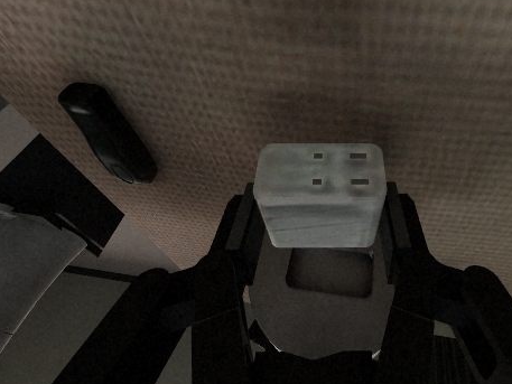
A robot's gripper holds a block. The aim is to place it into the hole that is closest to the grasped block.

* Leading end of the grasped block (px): [323, 222]
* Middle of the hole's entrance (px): [330, 267]
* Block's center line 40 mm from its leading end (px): [321, 181]
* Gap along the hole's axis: 69 mm
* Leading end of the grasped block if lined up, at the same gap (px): [330, 222]
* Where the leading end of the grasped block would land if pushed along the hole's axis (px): [325, 267]
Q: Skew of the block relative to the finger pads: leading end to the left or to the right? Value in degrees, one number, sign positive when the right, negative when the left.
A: 0
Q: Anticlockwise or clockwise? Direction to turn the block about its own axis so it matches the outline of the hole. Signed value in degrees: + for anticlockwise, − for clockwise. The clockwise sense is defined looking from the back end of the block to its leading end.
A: -8
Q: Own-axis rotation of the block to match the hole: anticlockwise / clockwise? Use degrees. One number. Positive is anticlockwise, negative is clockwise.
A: -8
